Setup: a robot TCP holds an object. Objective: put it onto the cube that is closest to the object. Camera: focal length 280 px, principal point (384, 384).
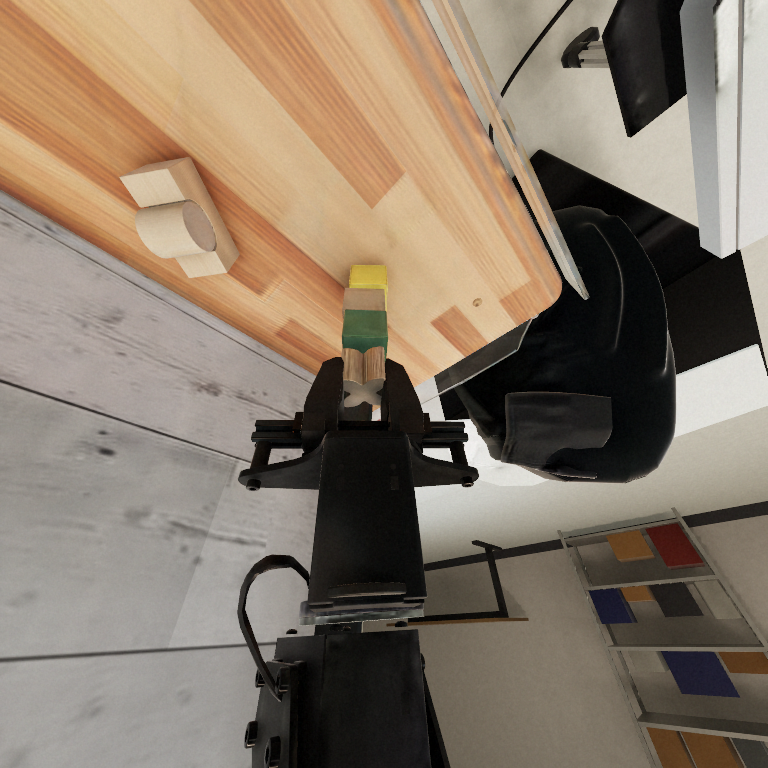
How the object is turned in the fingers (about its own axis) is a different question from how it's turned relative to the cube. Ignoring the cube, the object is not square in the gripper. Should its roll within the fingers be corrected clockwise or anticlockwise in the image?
Clockwise
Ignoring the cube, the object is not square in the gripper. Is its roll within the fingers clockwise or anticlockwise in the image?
Anticlockwise
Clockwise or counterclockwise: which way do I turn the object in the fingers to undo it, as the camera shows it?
clockwise
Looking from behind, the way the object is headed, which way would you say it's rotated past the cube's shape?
Counterclockwise.
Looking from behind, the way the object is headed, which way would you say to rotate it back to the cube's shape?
Clockwise.
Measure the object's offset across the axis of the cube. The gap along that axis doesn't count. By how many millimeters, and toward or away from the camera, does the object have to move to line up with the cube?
5.6 mm away from the camera.
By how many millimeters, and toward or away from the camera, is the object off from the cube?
5.6 mm toward the camera.
